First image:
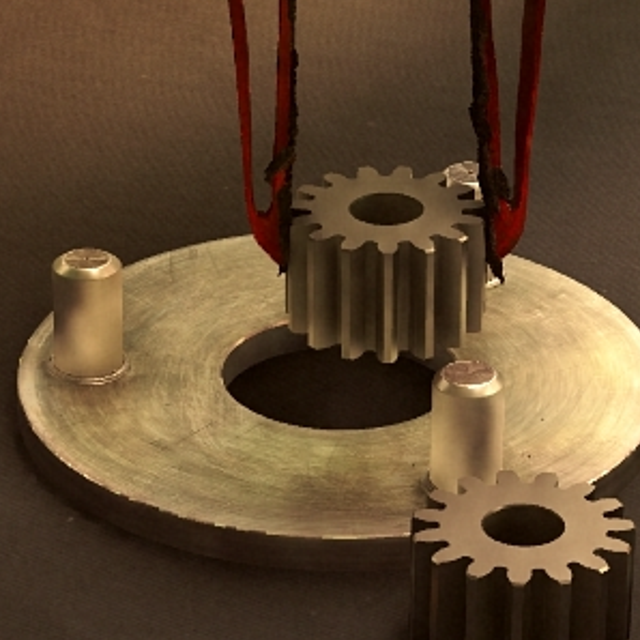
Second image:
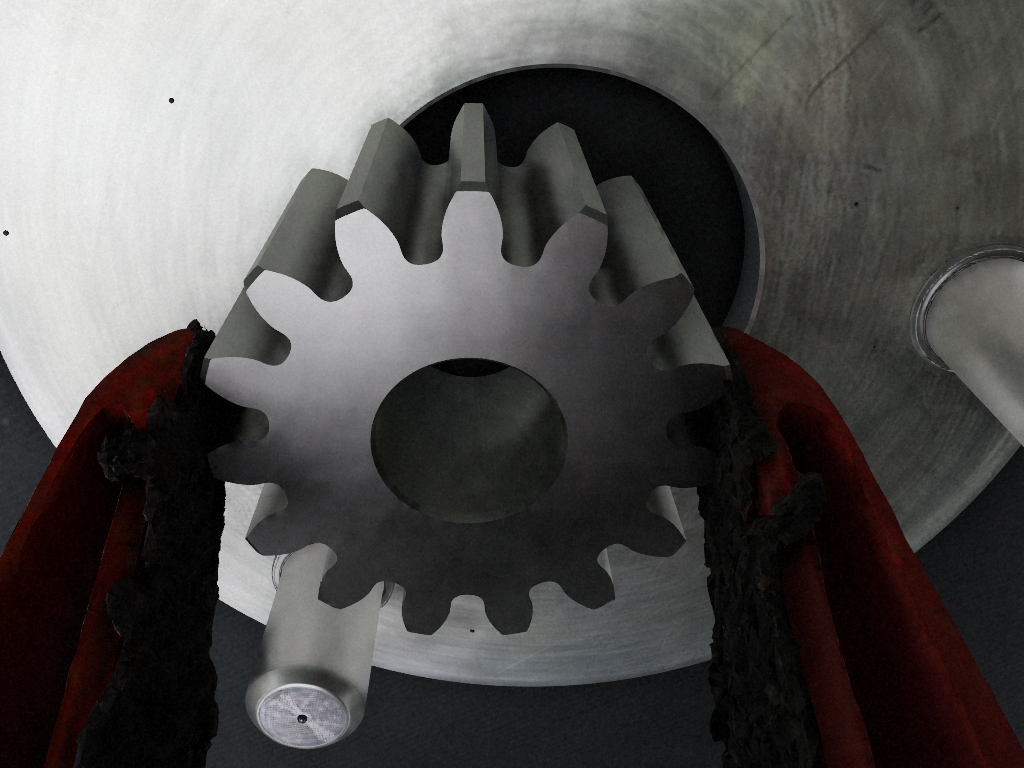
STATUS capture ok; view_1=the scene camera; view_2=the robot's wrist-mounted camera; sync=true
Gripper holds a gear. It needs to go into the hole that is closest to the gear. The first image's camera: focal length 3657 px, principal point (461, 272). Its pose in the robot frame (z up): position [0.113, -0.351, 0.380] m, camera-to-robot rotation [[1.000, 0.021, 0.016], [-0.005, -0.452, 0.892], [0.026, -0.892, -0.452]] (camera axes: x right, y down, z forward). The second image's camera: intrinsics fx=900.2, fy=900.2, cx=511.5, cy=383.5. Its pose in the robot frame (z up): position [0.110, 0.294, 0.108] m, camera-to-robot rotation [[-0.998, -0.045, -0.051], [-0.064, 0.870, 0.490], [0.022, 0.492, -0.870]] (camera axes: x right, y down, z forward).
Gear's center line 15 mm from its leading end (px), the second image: (470, 382)
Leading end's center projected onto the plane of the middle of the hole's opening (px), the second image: (473, 257)
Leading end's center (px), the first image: (385, 316)
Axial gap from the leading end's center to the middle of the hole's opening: 15 mm
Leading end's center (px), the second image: (471, 311)
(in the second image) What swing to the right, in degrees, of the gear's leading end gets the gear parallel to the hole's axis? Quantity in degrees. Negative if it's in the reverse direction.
1
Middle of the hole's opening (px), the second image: (550, 287)
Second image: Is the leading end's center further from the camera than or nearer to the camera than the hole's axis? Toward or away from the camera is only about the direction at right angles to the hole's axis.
Nearer
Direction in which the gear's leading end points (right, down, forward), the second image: [-0.03, -0.49, 0.87]
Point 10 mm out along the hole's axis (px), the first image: (341, 329)
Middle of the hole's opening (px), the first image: (340, 370)
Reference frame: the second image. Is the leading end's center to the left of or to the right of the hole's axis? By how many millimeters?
9 mm left
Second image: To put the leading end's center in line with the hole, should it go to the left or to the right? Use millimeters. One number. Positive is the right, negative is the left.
9
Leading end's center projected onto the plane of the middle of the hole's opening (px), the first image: (384, 379)
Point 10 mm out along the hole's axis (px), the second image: (556, 323)
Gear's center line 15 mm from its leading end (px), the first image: (386, 252)
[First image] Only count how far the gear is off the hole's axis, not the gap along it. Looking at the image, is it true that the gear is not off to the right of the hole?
No
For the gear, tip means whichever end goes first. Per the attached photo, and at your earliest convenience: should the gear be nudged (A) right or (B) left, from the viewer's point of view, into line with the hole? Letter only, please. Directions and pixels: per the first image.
B
